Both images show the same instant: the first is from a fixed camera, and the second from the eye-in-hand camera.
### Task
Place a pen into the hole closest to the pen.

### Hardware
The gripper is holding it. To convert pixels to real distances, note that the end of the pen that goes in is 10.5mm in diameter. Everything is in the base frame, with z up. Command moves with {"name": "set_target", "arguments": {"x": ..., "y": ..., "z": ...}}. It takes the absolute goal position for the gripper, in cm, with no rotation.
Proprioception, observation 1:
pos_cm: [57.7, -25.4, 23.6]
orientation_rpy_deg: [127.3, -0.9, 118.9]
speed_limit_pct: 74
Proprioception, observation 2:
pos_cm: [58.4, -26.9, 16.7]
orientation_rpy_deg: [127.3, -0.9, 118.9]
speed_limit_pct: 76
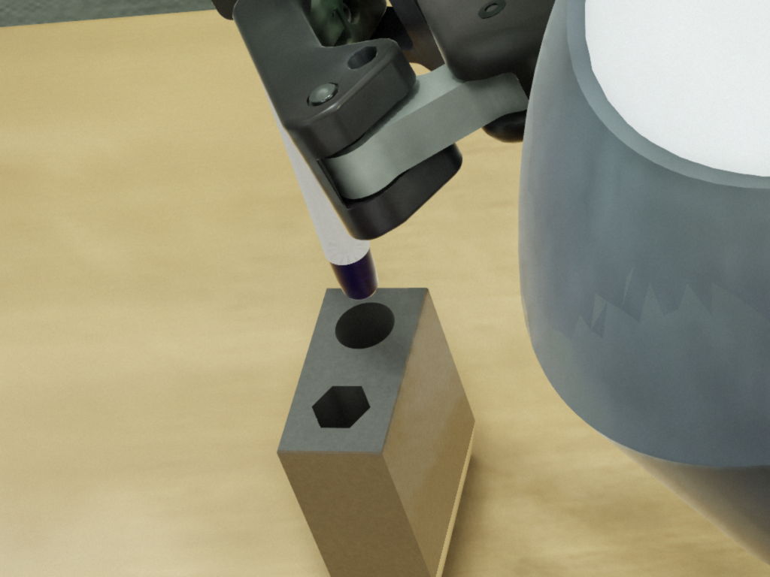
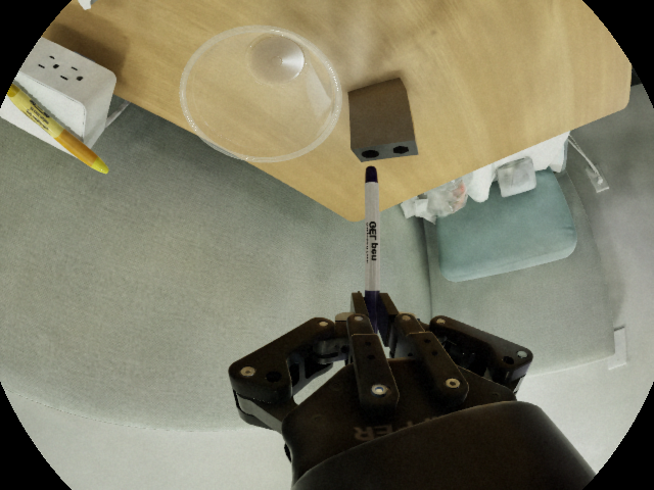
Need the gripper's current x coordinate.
58.4
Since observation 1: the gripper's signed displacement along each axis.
[0.7, -1.5, -6.9]
